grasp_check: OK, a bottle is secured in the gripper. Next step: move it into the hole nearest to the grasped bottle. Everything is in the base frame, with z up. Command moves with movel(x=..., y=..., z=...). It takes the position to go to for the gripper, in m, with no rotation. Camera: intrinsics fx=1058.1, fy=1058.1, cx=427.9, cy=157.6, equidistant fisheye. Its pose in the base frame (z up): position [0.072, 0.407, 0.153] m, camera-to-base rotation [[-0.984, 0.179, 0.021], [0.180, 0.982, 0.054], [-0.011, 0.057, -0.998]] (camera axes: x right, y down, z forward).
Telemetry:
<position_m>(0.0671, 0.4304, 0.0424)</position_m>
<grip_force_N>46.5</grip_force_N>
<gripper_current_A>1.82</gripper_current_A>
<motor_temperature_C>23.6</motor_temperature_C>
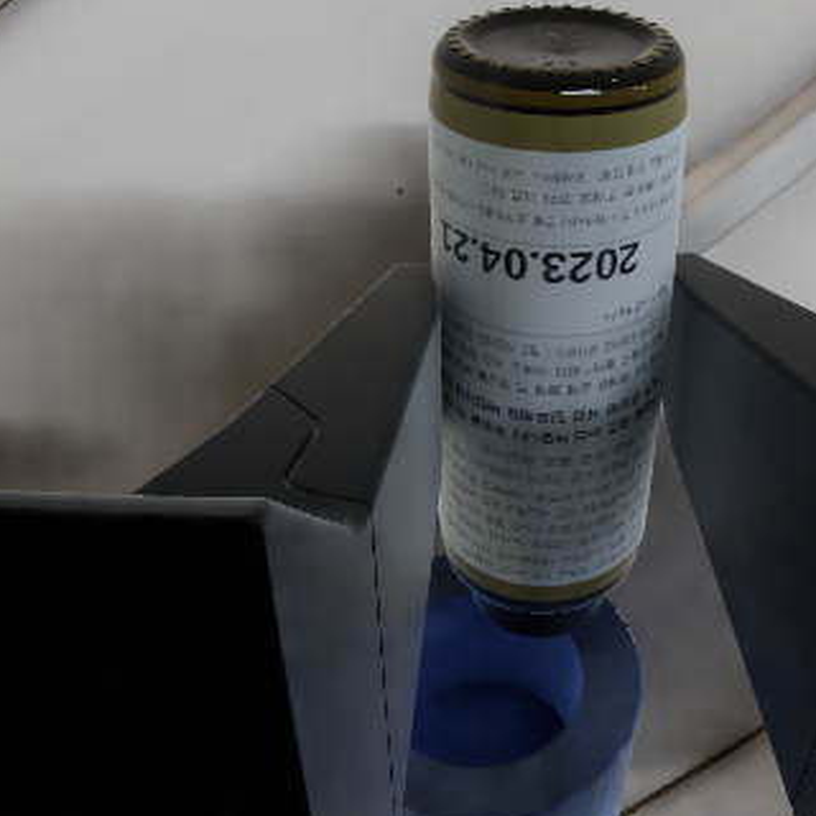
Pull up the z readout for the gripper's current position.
0.0424
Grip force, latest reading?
46.5 N
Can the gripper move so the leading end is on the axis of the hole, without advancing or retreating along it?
movel(x=0.0756, y=0.4346, z=0.0512)
